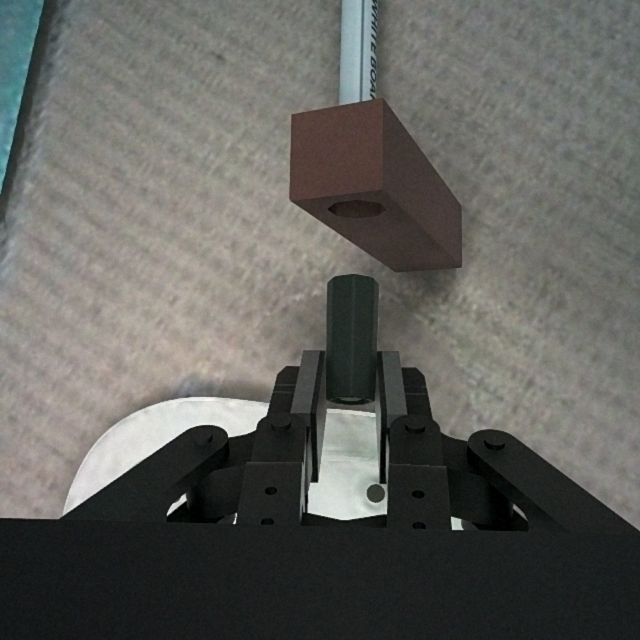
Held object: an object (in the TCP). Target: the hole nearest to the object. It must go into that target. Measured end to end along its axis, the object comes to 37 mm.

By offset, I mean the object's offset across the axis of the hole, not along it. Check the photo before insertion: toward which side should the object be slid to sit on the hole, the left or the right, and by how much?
The right, 1 mm

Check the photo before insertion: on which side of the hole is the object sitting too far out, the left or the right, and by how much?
The left, 1 mm

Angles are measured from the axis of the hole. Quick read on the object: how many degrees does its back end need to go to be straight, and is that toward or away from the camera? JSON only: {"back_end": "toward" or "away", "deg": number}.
{"back_end": "away", "deg": 9.2}

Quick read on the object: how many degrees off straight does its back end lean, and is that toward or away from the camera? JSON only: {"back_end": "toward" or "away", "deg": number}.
{"back_end": "toward", "deg": 9.2}

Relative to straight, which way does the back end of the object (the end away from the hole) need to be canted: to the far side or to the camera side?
Far side

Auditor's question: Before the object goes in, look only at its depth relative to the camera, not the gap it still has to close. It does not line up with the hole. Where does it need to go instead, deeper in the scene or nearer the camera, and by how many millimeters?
Nearer the camera, 13 mm

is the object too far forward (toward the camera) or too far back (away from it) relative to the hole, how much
too far back, 13 mm
